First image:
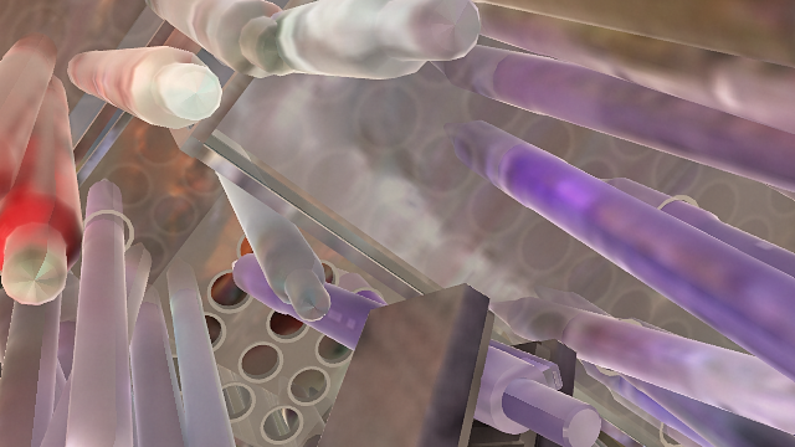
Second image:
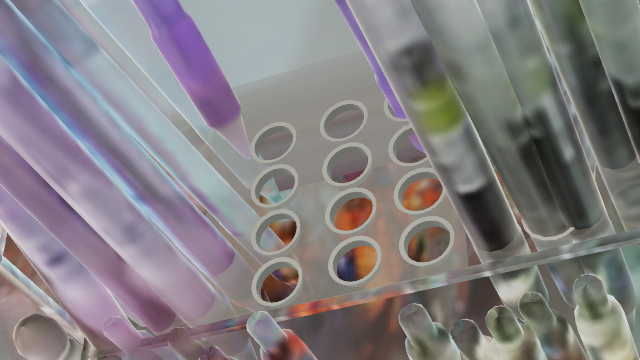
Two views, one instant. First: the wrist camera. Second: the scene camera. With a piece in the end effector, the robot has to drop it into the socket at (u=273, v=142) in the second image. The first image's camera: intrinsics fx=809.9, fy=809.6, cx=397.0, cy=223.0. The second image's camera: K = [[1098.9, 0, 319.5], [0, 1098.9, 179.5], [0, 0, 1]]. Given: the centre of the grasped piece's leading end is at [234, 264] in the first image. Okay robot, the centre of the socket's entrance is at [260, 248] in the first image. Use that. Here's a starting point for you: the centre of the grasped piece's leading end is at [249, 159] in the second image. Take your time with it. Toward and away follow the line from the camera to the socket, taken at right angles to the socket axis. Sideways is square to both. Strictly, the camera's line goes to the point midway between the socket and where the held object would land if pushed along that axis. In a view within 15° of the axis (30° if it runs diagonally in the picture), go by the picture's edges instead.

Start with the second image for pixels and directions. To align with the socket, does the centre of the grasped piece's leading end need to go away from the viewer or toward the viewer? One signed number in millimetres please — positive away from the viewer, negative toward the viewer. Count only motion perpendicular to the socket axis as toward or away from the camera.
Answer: 3.7

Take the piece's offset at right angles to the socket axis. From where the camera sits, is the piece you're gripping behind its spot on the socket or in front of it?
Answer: In front

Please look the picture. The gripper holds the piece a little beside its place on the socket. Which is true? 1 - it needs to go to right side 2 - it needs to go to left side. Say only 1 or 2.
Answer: 1

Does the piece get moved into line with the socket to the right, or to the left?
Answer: right

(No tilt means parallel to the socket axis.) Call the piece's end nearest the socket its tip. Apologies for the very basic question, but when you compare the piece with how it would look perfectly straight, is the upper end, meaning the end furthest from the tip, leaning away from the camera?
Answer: Yes

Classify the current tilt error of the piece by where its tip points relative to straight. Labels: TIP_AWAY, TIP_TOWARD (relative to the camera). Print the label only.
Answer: TIP_TOWARD

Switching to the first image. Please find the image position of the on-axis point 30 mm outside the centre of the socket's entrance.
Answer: [284, 289]

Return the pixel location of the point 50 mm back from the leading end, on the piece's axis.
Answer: [298, 294]

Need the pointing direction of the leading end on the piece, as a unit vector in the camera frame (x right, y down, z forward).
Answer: [-0.47, -0.09, 0.88]

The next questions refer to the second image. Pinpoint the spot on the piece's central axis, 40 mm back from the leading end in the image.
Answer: [178, 39]

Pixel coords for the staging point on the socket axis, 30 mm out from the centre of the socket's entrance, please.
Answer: [223, 72]

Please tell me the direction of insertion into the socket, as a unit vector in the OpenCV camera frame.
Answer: [0.39, 0.56, 0.73]

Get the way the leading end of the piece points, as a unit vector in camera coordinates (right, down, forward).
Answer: [0.40, 0.73, 0.55]

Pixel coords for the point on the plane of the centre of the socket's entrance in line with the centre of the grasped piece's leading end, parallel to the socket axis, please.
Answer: [255, 166]

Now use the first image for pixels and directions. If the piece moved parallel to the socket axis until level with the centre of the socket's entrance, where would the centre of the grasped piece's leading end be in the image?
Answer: [232, 259]
